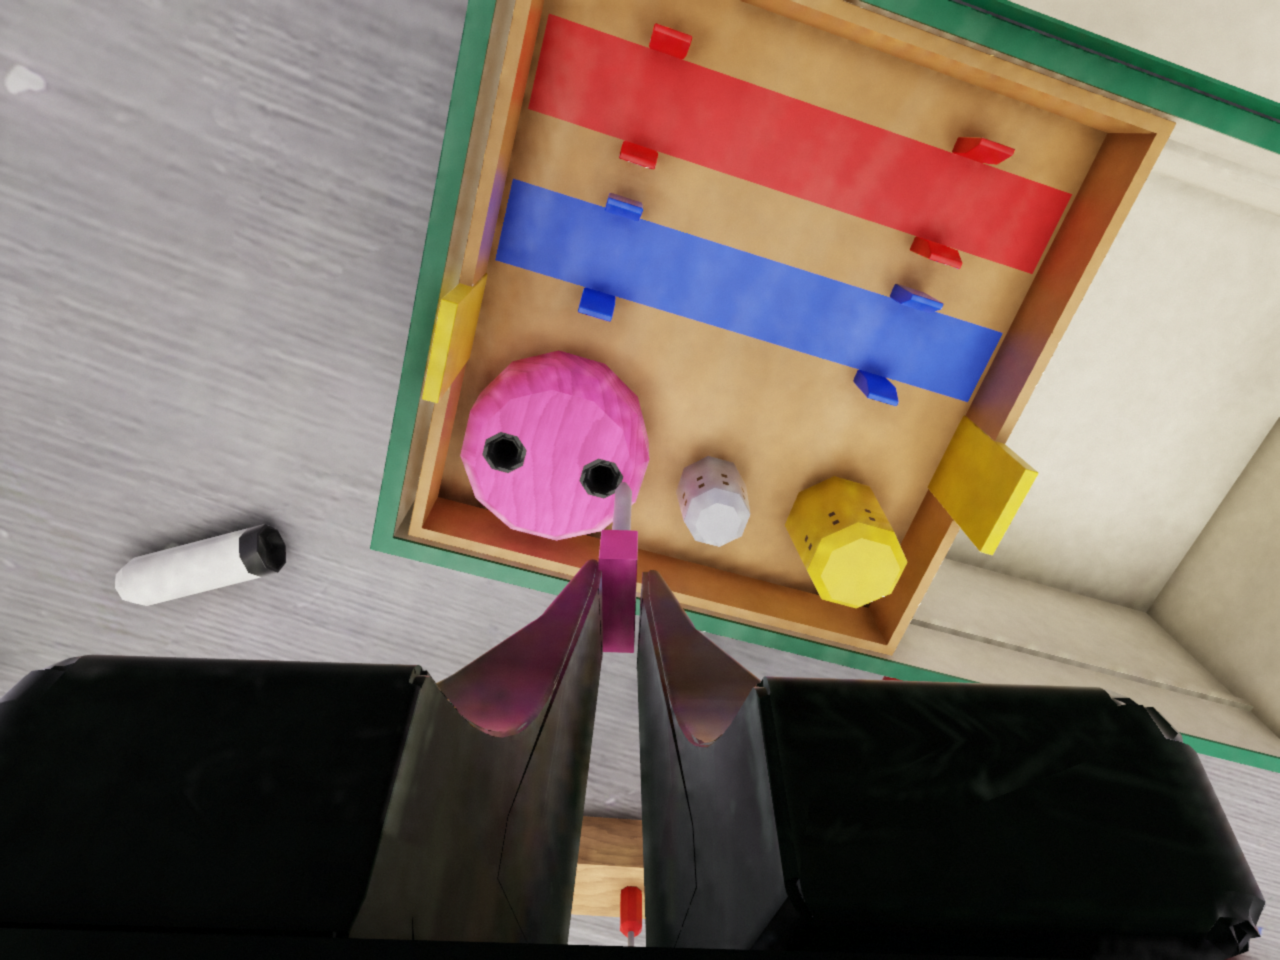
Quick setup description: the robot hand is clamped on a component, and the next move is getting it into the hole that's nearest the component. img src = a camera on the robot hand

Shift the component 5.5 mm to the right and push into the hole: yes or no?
No. That move goes the wrong way. Swing the component's rear end 4° nearer to the camera, pivoting on its leading end. Shift the component 5.5 mm to the left. Then slide it straight in.

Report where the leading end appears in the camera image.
x=624, y=484

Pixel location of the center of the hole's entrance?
x=601, y=478

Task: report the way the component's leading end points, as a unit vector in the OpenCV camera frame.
[0.01, -0.47, 0.88]

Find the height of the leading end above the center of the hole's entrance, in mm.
1.9 mm

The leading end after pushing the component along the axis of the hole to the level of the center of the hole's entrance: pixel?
x=624, y=481

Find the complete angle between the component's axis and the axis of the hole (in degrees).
4°
